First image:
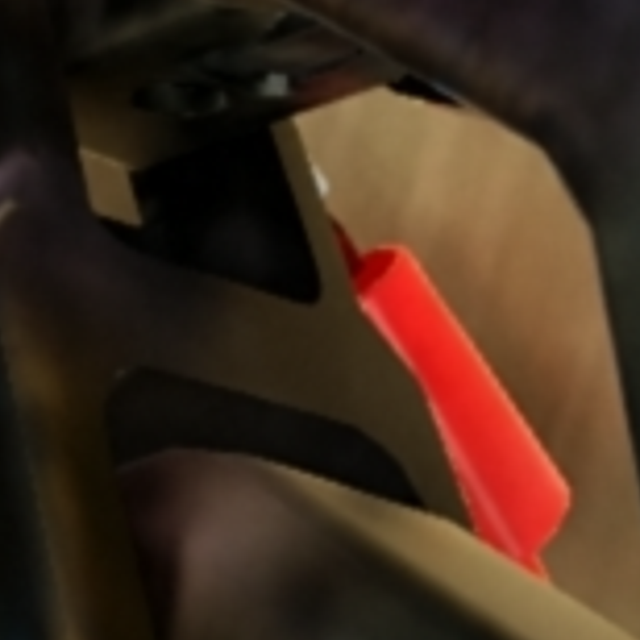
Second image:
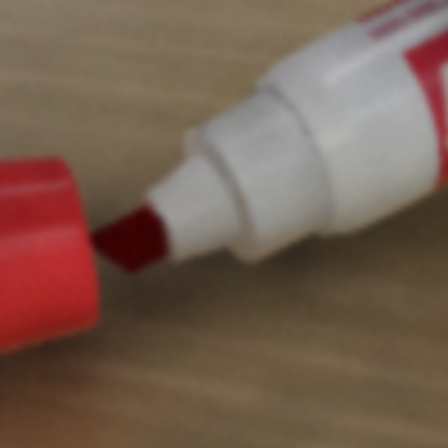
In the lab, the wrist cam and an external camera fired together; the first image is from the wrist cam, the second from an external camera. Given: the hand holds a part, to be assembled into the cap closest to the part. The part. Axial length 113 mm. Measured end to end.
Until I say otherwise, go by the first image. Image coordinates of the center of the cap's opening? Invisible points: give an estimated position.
(326, 297)
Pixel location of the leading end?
(354, 271)
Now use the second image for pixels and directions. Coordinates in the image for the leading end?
(93, 255)
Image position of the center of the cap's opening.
(76, 242)
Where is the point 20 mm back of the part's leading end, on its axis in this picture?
(284, 156)
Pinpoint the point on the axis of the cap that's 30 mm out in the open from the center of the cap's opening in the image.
(386, 183)
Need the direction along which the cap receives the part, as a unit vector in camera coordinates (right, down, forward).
[-0.95, 0.23, -0.19]
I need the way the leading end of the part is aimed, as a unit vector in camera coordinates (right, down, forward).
[-0.85, 0.49, -0.17]
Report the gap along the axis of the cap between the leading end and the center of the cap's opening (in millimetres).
1
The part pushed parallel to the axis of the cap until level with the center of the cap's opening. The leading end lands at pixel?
(85, 257)
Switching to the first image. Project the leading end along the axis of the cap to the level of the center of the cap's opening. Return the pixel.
(359, 279)
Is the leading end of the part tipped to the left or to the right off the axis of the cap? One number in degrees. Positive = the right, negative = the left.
14
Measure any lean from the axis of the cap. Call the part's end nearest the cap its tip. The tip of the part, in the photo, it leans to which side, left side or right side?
right
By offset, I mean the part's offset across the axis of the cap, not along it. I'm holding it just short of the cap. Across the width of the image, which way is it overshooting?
To the right.
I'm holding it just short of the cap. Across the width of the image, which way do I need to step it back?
To the left.
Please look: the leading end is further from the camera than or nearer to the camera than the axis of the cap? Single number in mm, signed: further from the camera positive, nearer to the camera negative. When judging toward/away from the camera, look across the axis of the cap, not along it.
-1
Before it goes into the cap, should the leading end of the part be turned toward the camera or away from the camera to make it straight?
toward
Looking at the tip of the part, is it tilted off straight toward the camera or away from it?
Away
